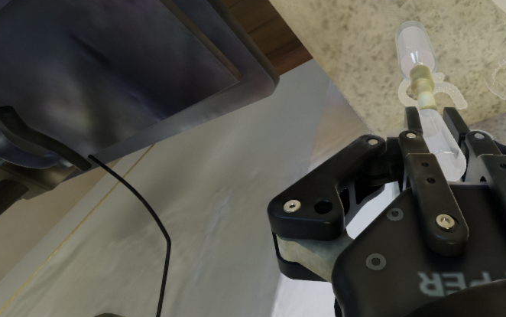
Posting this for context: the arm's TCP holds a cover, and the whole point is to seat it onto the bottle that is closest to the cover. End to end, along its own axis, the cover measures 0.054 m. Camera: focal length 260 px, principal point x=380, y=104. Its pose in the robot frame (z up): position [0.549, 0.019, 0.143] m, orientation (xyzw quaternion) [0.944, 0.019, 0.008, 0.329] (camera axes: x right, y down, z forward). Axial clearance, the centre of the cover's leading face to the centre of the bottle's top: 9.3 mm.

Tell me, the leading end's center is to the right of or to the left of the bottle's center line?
Left
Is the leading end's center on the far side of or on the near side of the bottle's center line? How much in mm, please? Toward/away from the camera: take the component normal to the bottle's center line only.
2.1 mm to the far side
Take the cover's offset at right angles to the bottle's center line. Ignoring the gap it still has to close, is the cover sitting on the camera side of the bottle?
No
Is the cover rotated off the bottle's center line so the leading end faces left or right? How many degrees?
5° left
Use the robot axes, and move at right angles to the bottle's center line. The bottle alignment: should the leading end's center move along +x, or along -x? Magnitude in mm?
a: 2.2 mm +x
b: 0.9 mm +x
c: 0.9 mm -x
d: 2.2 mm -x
a
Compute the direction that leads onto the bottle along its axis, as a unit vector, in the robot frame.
[0.00, 0.00, -1.00]
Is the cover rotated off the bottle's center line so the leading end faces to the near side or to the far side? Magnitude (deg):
20° to the far side
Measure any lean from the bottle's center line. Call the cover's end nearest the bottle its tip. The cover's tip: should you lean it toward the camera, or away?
toward
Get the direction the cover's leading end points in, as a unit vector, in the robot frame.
[0.02, -0.35, -0.94]
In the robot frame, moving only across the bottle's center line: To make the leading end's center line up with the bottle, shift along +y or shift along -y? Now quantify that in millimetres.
2.9 mm +y
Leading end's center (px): x=426, y=123
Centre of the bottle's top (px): x=428, y=111
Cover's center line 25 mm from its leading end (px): x=433, y=139
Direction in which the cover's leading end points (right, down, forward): [0.00, -0.31, 0.95]
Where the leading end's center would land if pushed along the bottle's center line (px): x=424, y=114
